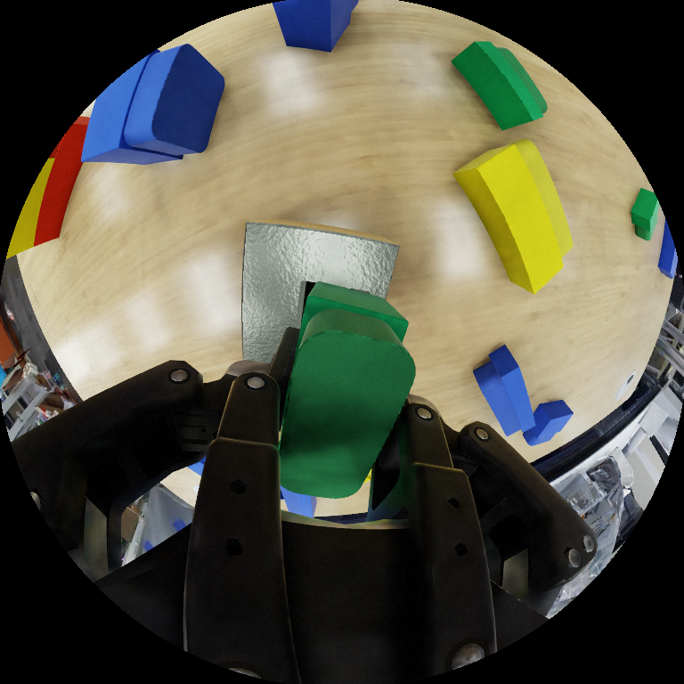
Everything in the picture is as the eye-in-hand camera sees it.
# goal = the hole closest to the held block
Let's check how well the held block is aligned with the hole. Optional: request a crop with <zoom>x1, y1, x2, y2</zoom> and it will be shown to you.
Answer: <zoom>150, 200, 480, 530</zoom>
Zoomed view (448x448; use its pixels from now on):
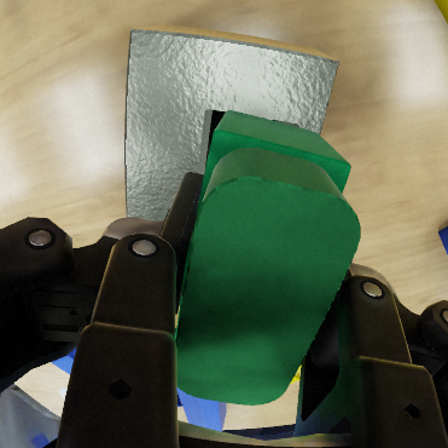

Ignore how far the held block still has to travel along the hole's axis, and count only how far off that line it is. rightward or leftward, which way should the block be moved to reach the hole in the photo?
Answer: leftward

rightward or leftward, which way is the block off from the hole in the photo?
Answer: rightward

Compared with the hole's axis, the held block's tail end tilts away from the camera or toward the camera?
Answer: toward

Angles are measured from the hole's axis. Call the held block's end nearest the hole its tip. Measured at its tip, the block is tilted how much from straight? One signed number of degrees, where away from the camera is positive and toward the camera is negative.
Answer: +9°

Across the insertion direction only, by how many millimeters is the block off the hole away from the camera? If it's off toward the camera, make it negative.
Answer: -1.7 mm

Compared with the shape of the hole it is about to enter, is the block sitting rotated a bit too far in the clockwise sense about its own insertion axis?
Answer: Yes

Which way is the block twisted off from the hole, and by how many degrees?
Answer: Clockwise, 4°

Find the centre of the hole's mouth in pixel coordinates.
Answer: (238, 197)

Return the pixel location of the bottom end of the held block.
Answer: (250, 207)

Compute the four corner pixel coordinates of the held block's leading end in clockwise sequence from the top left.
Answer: (226, 108), (319, 132), (269, 286), (192, 270)

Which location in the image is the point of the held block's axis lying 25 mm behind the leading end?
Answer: (250, 243)

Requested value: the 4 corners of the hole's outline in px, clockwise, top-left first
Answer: (205, 108), (300, 124), (264, 264), (190, 254)

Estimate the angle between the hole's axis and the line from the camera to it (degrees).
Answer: 31 deg

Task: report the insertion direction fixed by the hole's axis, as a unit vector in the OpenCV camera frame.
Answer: [-0.03, -0.51, 0.86]

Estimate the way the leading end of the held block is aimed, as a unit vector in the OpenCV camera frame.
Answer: [-0.03, -0.36, 0.93]

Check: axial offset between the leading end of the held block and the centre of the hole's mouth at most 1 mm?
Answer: no

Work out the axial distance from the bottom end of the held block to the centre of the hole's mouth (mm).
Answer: 9.6 mm
